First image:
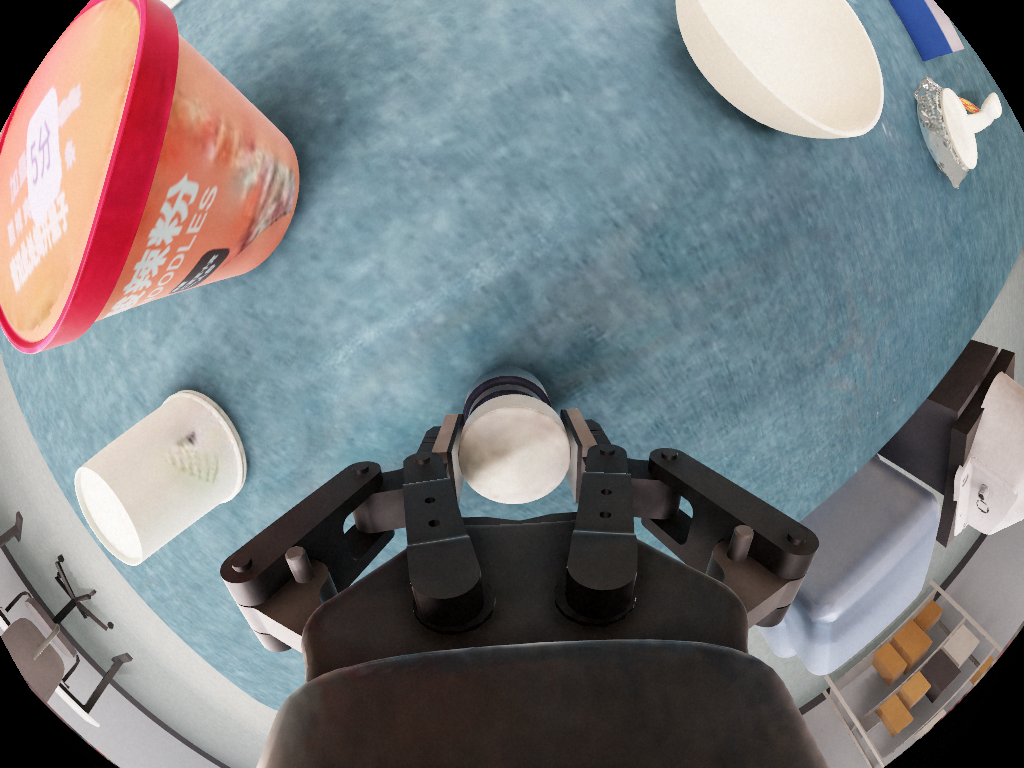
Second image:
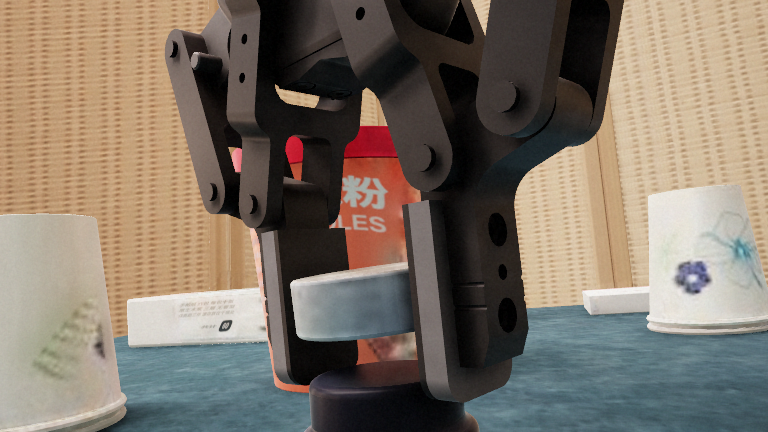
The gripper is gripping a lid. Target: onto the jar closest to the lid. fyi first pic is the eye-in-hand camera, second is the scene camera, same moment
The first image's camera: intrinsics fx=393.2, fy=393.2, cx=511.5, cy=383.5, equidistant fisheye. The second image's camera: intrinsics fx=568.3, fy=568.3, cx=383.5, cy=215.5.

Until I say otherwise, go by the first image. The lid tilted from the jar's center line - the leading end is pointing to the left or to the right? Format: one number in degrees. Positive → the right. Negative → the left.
1

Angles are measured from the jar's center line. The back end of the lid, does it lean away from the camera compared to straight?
Yes

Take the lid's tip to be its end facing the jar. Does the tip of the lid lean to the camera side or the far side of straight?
It leans to the camera side, by 4°.

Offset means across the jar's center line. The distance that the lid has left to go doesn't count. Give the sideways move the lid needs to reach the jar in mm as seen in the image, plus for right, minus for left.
-2 mm

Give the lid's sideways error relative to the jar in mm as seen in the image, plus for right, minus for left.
+2 mm
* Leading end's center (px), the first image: (513, 442)
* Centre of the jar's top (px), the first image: (508, 431)
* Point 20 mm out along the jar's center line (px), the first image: (510, 453)
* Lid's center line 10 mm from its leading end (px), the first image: (514, 456)
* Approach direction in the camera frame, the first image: [-0.04, -0.28, 0.96]
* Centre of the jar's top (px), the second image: (384, 372)
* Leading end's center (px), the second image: (385, 322)
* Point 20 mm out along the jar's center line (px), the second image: (377, 283)
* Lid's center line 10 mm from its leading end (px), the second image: (379, 279)
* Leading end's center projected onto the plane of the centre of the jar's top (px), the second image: (389, 372)
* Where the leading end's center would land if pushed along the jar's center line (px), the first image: (512, 431)

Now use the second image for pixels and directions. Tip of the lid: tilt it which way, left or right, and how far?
3° to the left
